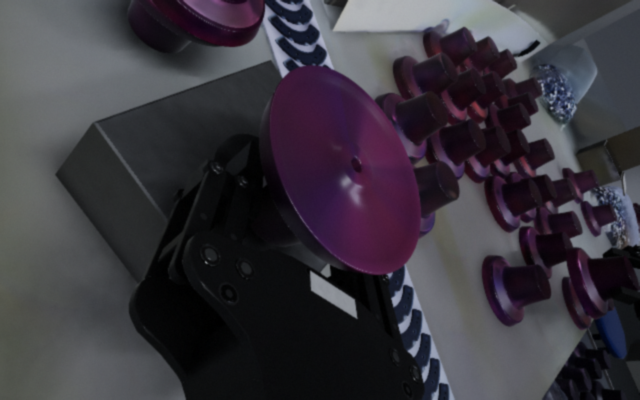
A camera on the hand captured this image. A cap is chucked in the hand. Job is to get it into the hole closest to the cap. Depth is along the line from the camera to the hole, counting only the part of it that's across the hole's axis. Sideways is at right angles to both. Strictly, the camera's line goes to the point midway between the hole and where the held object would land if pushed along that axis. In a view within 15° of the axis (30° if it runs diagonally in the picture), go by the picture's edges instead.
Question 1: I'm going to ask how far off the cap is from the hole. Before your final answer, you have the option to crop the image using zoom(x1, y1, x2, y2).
zoom(110, 100, 400, 390)
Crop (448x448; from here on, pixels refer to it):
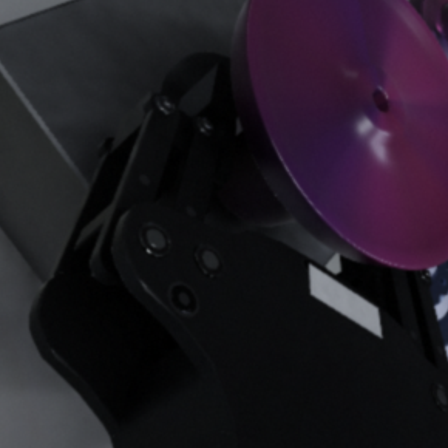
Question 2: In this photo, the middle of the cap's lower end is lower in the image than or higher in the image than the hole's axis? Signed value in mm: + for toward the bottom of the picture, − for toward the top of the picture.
15
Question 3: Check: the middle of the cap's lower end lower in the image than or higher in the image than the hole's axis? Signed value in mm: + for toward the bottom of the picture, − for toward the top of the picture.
15
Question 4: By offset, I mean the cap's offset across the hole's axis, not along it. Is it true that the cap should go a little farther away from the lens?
Yes
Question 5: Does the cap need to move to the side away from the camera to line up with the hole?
Yes
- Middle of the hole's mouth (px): [227, 121]
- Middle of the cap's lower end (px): [256, 163]
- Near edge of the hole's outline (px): [173, 149]
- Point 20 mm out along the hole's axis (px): [268, 96]
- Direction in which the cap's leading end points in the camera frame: [-0.70, 0.33, 0.64]
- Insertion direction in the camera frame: [-0.68, 0.33, 0.65]
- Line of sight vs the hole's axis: 43 deg
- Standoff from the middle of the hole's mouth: 16 mm
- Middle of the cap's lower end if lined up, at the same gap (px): [259, 101]
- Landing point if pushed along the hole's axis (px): [222, 181]
